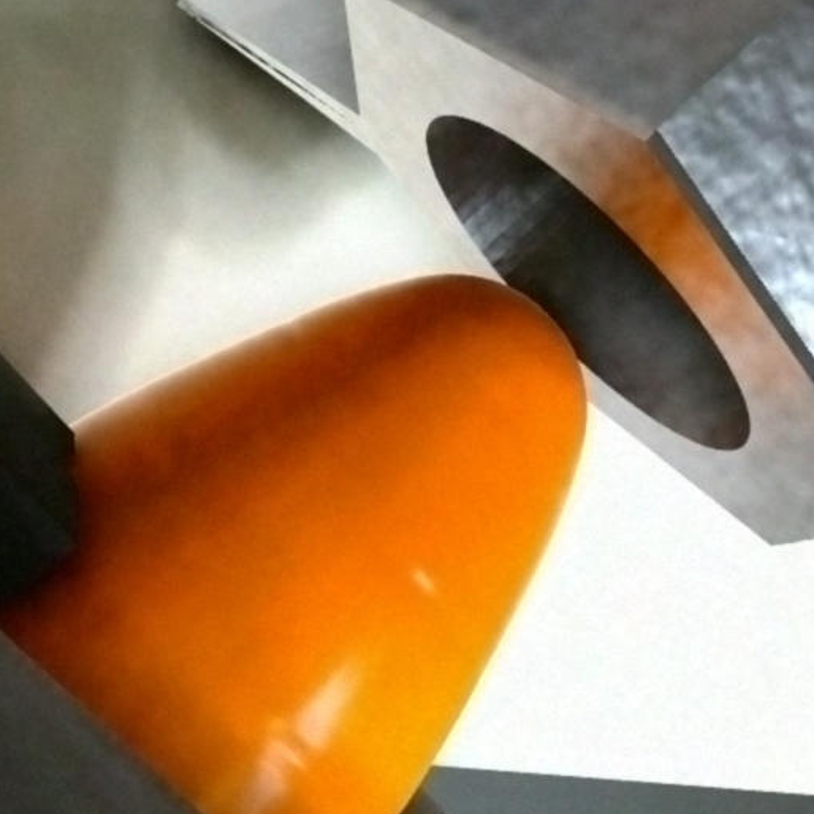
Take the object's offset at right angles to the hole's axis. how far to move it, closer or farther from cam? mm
closer, 7.9 mm
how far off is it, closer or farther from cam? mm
farther, 7.9 mm
